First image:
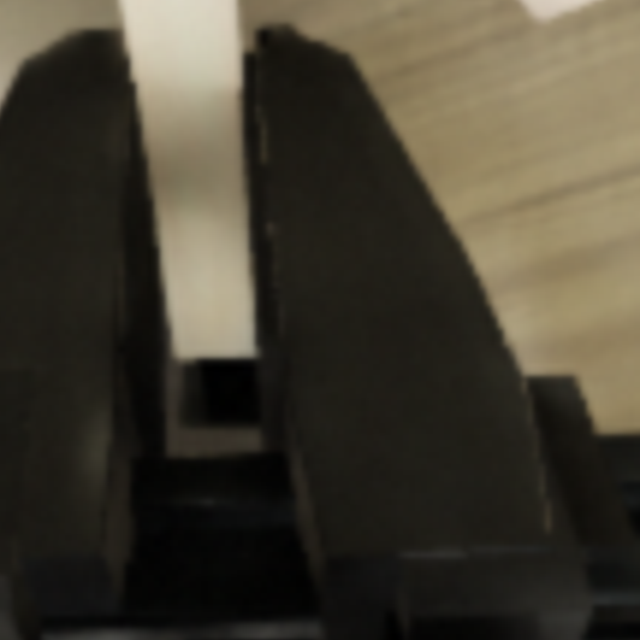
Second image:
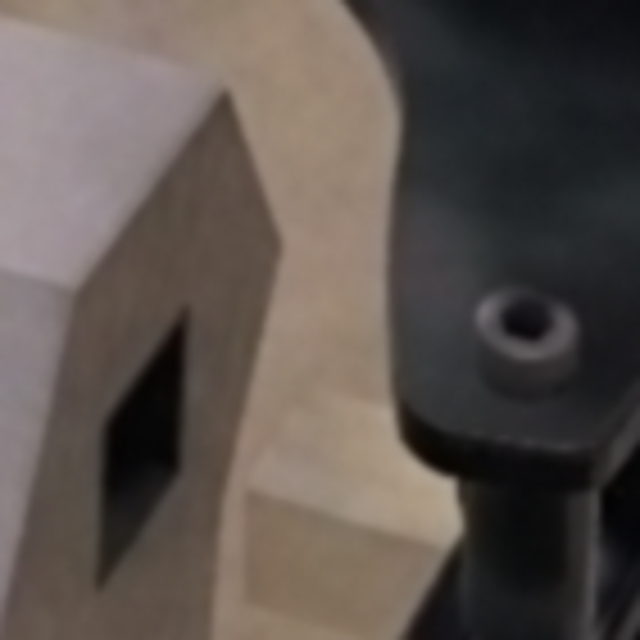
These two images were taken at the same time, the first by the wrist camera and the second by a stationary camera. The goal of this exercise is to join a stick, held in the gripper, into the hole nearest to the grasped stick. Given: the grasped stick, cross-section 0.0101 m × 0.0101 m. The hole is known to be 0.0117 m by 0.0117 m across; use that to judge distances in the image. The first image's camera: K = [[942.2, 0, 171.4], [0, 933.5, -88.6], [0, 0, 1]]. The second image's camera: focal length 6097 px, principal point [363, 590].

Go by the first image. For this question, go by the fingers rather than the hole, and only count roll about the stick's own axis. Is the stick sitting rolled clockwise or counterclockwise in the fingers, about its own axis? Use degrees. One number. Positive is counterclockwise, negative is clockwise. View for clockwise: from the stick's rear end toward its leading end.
-1.4
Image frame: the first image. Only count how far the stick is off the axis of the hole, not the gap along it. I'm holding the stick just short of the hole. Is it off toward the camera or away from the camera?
It's off away from the camera.
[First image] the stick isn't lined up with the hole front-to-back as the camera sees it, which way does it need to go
forward, toward the camera
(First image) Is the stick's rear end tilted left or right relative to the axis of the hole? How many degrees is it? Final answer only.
Right, 1.2°
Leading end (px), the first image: [216, 320]
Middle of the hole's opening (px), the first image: [236, 375]
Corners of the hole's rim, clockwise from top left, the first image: [193, 331], [283, 333], [283, 423], [186, 420]
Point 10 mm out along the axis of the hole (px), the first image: [230, 328]
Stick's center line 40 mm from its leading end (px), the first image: [191, 86]
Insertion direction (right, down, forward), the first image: [0.11, 0.83, 0.54]
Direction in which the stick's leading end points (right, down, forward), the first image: [0.09, 0.83, 0.55]
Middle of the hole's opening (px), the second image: [143, 447]
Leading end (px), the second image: [274, 493]
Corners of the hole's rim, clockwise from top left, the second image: [183, 319], [177, 467], [102, 575], [107, 426]
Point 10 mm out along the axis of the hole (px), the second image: [294, 491]
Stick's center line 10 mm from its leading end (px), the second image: [424, 538]
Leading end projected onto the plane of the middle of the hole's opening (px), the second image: [154, 458]
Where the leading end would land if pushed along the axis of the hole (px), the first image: [221, 357]
